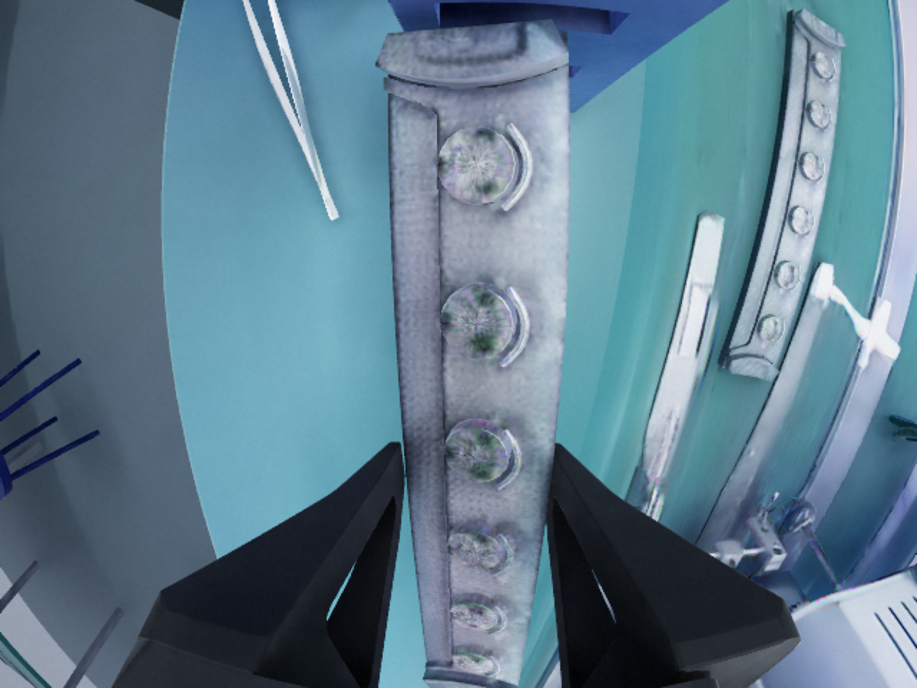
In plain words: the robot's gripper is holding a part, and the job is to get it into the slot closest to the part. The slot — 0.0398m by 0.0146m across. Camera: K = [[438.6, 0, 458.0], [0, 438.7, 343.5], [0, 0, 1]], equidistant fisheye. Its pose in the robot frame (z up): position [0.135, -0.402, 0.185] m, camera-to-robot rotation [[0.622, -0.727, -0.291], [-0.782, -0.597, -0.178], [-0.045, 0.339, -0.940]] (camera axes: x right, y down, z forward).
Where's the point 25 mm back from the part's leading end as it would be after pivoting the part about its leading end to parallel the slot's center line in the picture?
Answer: (475, 144)

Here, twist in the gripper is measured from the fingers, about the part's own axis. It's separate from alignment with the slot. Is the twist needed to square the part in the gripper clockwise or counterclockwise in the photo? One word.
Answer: clockwise

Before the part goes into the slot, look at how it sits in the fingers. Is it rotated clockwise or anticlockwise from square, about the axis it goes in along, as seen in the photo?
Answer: It's rotated anticlockwise from square.

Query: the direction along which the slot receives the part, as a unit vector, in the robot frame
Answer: [0.77, 0.63, 0.00]

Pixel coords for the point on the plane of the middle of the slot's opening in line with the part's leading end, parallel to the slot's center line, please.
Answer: (473, 14)

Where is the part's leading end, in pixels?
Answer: (473, 34)

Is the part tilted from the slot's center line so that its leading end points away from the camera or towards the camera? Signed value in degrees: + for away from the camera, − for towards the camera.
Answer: +1

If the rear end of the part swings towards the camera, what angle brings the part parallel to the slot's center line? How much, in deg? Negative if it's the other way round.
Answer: -1

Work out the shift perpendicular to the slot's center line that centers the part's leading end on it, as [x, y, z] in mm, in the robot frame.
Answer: [7.7, -9.5, -0.3]

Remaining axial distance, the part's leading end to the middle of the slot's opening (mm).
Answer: 4.9 mm

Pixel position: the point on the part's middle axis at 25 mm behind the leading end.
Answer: (475, 144)

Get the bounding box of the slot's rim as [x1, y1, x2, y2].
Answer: [433, 3, 630, 34]

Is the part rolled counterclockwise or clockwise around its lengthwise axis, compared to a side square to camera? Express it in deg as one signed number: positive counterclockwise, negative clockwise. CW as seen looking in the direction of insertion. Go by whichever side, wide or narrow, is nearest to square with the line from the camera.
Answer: +11

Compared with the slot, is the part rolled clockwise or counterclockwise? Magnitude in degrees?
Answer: 11° counterclockwise

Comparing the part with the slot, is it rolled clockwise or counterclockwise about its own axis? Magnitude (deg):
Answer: 11° counterclockwise

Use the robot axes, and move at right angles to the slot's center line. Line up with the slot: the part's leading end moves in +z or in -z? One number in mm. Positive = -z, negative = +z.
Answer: +0.3

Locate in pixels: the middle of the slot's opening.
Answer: (530, 16)

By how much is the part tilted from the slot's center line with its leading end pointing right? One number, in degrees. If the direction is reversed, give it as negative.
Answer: 0

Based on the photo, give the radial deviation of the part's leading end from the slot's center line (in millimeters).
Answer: 12.2
